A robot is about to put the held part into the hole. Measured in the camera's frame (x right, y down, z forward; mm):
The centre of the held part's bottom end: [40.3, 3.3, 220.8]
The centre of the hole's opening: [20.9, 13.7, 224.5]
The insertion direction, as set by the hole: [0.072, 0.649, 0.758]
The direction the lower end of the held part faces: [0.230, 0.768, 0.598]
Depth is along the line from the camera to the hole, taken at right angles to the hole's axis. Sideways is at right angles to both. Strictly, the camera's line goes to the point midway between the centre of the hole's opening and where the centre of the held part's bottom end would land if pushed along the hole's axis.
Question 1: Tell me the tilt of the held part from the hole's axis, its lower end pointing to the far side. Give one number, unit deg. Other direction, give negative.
-10
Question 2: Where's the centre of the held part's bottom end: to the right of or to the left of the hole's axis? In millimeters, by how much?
19.2 mm right
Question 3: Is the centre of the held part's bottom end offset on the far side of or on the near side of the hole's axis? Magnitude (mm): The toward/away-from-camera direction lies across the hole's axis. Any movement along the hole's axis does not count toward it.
8.0 mm to the far side
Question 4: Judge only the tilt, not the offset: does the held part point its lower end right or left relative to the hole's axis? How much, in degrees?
11° right
